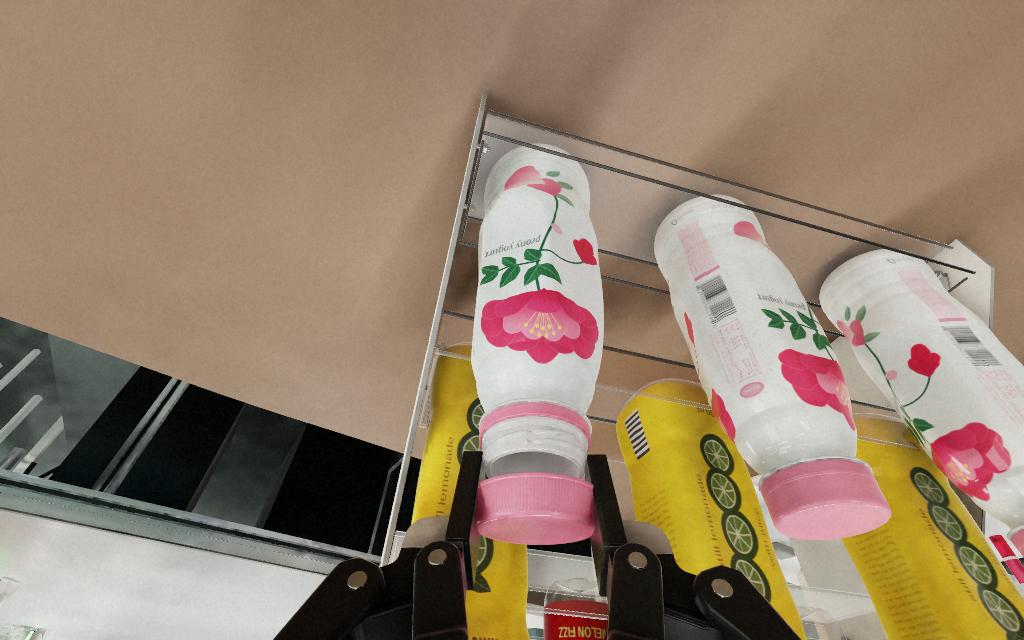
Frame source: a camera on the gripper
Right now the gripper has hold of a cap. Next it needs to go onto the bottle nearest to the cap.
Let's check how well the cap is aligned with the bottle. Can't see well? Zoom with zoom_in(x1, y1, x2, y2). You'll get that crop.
zoom_in(460, 380, 640, 560)
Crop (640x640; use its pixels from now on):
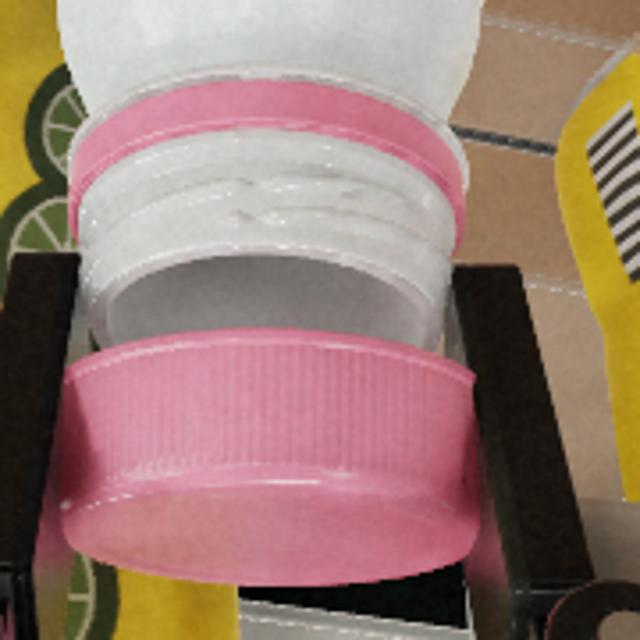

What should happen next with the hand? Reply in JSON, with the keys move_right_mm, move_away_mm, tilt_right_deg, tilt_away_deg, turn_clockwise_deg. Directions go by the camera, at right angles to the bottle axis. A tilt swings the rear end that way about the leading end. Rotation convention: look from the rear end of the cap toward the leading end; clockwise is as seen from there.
{"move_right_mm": -0.4, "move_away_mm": 0.1, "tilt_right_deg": -1, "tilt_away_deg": -6, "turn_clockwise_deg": 0}

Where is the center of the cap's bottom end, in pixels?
(268, 403)

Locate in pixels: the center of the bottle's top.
(264, 331)

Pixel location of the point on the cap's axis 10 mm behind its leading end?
(269, 518)

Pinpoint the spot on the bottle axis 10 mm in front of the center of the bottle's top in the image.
(263, 435)

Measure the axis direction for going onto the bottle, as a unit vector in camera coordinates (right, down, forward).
[0.04, -0.71, 0.70]

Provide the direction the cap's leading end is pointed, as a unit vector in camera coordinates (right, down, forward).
[0.02, -0.78, 0.62]

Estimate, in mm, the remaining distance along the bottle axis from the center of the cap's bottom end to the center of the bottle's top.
7.0 mm

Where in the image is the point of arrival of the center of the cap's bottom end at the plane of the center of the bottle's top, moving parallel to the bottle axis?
(268, 331)

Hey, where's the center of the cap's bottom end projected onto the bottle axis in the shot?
(263, 403)
